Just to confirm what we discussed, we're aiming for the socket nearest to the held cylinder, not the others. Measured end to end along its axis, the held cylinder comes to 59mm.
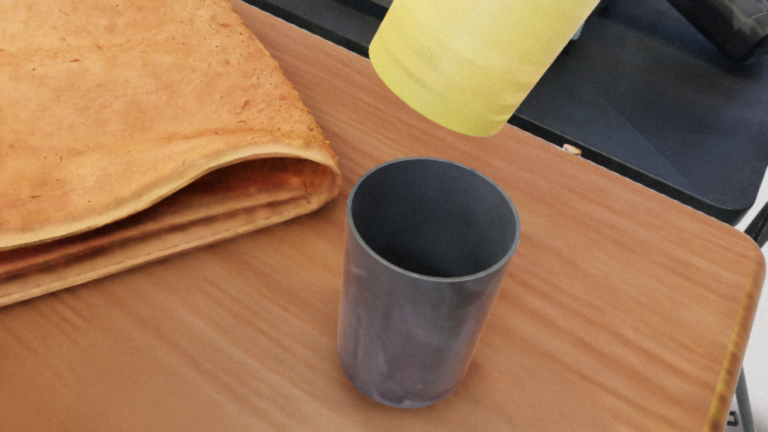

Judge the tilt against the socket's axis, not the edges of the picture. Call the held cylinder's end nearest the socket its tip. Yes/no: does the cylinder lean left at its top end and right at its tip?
no

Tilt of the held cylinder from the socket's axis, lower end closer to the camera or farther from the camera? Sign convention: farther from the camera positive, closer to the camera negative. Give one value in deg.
-8

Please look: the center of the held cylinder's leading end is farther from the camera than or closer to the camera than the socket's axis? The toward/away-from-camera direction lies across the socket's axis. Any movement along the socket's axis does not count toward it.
Closer

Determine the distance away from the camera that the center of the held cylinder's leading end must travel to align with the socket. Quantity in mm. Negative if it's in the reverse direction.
8.5
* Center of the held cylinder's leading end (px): (436, 85)
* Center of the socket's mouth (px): (434, 212)
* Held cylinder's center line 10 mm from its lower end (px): (465, 41)
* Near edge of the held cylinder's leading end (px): (431, 121)
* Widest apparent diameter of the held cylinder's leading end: 156 px
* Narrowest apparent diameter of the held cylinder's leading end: 61 px
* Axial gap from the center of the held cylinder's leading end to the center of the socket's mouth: 41.0 mm
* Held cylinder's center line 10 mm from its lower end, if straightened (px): (446, 37)
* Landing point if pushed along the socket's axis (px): (408, 231)
